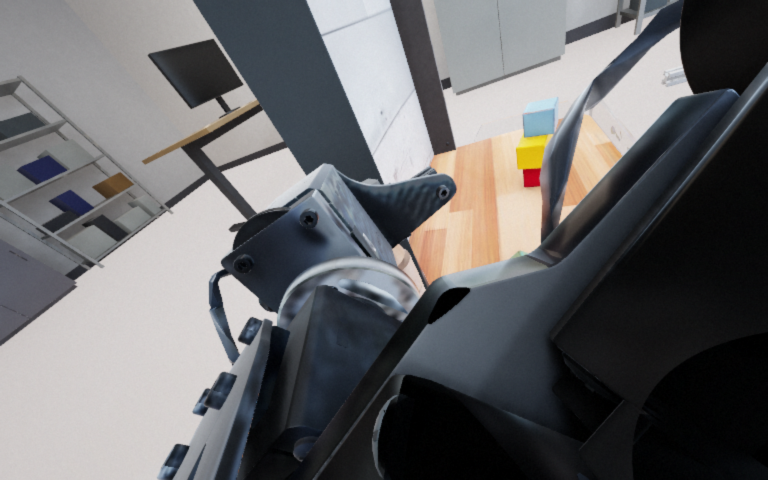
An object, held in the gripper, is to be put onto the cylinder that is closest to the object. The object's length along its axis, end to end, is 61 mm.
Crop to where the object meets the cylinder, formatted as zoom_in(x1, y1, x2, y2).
zoom_in(340, 220, 440, 320)
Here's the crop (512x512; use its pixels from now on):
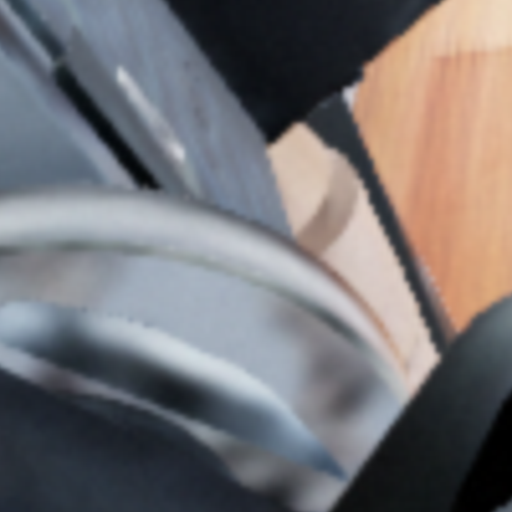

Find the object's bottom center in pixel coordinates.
(257, 196)

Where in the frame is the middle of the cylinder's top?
(266, 211)

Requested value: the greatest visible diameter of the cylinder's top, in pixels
194 px

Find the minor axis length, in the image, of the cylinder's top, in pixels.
128 px

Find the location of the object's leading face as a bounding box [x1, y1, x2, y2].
[186, 133, 332, 264]

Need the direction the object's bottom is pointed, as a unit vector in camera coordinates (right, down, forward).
[0.49, 0.66, 0.57]

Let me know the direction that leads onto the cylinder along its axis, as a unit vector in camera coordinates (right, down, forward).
[0.38, 0.71, 0.59]

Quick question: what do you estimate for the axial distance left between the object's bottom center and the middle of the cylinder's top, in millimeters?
3.4 mm

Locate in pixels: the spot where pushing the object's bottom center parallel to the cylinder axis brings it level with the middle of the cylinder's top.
(265, 212)

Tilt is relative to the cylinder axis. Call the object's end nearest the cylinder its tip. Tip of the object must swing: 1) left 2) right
1

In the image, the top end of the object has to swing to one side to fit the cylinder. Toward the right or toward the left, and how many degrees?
Toward the right, 7.2°
